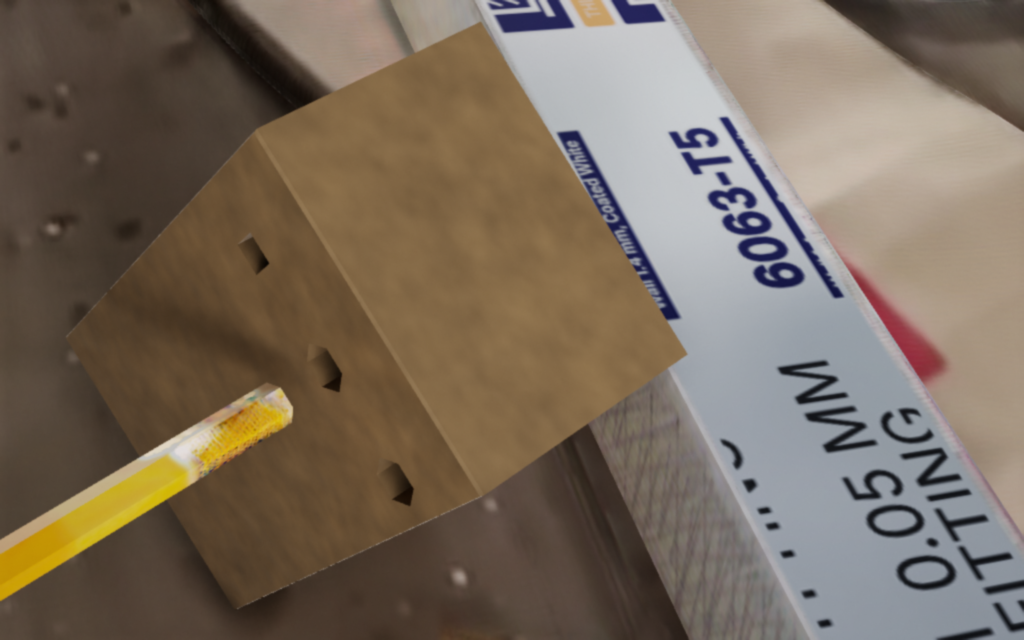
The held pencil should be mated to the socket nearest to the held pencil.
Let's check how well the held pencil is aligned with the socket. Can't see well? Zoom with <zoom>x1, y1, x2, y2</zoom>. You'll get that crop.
<zoom>160, 290, 440, 570</zoom>
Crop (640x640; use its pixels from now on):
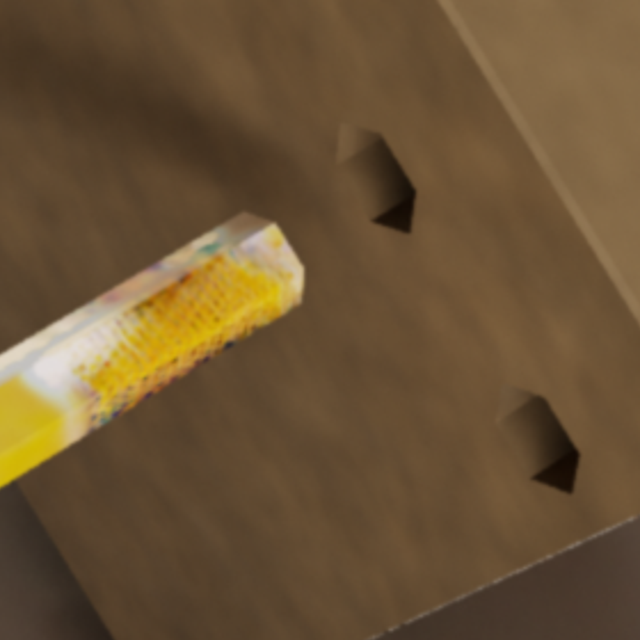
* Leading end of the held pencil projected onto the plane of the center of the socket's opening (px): [361, 204]
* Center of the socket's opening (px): [375, 178]
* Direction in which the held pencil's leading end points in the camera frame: [0.71, -0.44, 0.55]
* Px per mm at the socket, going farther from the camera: 6.2
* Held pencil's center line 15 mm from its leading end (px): [113, 352]
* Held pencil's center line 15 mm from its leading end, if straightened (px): [113, 352]

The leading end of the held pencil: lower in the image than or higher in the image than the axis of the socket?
Lower

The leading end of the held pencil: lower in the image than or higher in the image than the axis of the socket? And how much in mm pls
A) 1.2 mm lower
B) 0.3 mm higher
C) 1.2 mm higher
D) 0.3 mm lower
A
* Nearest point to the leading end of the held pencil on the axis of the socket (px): [285, 231]

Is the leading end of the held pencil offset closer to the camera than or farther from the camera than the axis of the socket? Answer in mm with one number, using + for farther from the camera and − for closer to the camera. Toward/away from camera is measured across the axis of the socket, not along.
4.2

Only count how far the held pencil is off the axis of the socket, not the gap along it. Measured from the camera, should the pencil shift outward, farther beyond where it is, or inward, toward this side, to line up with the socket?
Inward
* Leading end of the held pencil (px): [272, 257]
